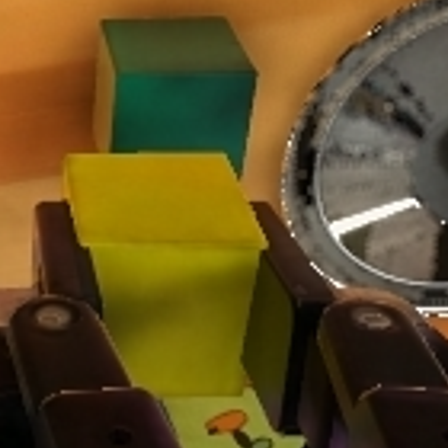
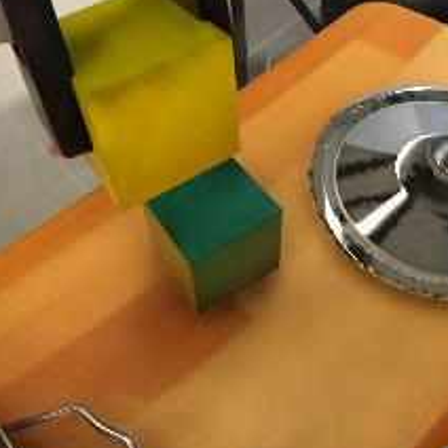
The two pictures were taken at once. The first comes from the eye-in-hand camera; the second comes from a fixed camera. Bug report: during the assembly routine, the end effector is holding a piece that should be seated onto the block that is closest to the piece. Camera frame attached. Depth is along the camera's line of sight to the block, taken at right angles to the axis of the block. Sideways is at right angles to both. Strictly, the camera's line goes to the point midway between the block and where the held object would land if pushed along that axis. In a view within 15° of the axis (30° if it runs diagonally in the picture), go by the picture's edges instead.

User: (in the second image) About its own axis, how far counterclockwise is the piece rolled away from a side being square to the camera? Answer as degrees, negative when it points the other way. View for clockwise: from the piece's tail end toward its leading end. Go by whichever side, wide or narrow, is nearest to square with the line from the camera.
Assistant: 19
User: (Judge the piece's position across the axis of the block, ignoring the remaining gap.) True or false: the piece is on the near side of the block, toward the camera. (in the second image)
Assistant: True
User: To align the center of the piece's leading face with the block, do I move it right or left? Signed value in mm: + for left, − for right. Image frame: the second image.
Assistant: -12.1
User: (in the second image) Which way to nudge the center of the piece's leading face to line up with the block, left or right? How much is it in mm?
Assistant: right, 12.1 mm
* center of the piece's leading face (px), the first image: (138, 225)
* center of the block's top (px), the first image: (180, 136)
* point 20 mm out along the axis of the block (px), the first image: (199, 187)
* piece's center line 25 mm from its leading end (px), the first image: (161, 311)
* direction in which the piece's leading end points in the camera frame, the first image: [-0.01, -0.49, 0.87]
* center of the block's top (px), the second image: (208, 200)
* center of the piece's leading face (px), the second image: (149, 141)
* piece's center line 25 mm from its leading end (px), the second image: (128, 48)
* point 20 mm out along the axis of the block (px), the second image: (203, 149)
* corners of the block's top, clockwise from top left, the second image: (136, 190), (223, 145), (286, 210), (190, 265)
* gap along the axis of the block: 31.5 mm
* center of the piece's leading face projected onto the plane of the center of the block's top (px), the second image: (166, 225)
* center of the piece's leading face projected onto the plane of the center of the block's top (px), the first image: (115, 140)
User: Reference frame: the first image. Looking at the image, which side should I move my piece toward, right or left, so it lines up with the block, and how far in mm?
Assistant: Right, 13.0 mm
